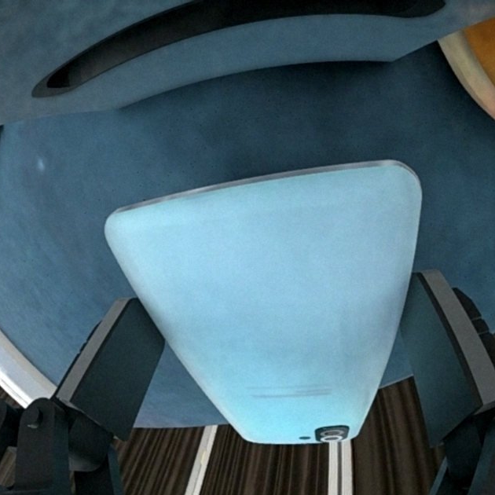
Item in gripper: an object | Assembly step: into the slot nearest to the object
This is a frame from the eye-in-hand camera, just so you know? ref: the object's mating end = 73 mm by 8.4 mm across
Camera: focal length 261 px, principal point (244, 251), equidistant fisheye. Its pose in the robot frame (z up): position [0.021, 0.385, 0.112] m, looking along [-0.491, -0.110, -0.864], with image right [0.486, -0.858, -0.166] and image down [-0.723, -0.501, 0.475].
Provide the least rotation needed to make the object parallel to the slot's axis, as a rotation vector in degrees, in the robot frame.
[-4, 5, -3]
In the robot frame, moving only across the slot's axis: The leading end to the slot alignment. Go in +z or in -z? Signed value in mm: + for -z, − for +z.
-0.4
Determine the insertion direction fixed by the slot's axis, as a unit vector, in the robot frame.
[0.77, 0.63, 0.00]
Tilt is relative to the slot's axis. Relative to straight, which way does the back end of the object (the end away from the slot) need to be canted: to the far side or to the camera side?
Camera side
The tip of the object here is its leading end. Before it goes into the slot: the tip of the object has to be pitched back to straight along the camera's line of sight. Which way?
Away from the lens
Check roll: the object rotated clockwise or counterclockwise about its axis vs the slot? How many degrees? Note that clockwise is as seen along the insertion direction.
1° clockwise
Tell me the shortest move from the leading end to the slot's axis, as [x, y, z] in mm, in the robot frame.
[-0.2, 0.2, 0.4]
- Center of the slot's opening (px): (203, 18)
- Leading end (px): (236, 181)
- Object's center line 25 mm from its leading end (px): (263, 281)
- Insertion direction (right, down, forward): [-0.17, -0.88, -0.45]
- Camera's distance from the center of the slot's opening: 5.4 cm
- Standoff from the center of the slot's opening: 33.0 mm
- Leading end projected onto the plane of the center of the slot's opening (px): (205, 18)
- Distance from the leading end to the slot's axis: 0.5 mm
